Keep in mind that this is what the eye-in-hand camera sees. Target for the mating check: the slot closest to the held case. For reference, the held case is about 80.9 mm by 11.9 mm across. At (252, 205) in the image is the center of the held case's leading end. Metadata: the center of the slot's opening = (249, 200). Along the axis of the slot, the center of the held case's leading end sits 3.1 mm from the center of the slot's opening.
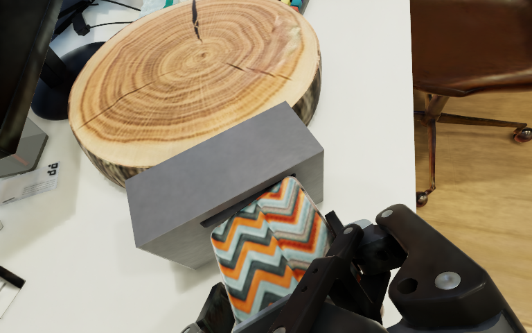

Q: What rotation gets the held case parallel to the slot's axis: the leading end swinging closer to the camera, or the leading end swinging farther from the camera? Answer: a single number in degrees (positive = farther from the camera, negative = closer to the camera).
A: -7
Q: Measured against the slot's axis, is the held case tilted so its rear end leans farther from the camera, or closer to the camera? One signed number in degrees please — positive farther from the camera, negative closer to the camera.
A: -7
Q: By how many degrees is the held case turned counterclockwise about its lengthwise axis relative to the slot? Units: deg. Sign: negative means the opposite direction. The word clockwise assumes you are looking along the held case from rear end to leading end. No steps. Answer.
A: 14
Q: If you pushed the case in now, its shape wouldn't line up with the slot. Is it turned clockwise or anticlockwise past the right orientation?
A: It's turned anticlockwise past it.
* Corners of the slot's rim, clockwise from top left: (198, 223), (295, 172), (296, 180), (205, 228)
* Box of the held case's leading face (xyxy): [210, 173, 294, 234]
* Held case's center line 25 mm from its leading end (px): (264, 231)
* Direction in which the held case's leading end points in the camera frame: [-0.40, -0.66, 0.64]
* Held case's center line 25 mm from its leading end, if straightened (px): (265, 233)
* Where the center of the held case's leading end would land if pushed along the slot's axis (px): (250, 202)
